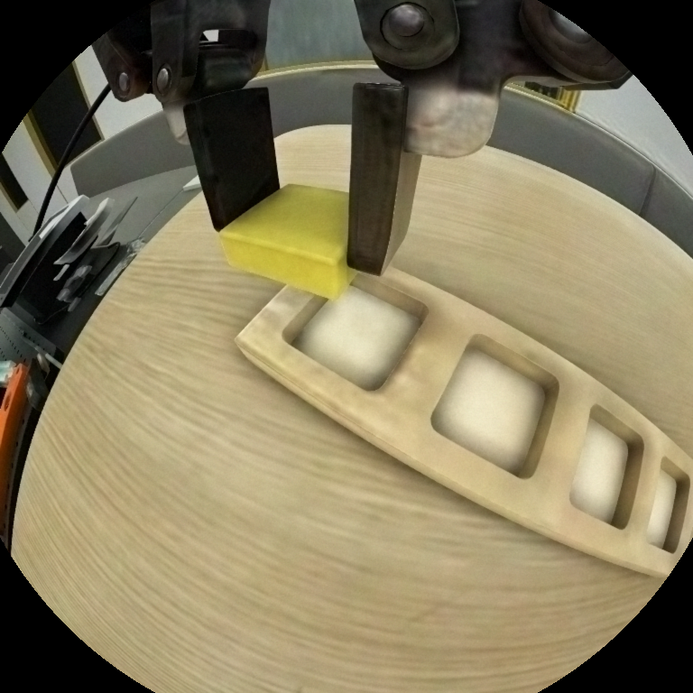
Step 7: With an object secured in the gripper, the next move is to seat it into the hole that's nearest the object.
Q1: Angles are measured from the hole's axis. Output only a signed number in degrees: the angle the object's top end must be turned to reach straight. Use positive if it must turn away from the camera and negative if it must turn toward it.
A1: -3.8
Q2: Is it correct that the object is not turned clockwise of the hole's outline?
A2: Yes
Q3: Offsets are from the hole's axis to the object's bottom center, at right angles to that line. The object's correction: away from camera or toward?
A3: Toward the camera.
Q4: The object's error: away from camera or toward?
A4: Away from the camera.
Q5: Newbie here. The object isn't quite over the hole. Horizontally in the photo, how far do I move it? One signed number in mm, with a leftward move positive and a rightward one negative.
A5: -10.5 mm
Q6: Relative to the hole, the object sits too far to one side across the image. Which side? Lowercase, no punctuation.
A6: left
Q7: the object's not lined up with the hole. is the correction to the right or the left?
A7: to the right
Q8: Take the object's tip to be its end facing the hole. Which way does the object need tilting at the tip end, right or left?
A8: Right
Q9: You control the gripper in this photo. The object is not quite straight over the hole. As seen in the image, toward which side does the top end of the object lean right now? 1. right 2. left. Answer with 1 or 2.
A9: 1
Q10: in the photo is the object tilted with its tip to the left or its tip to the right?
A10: left
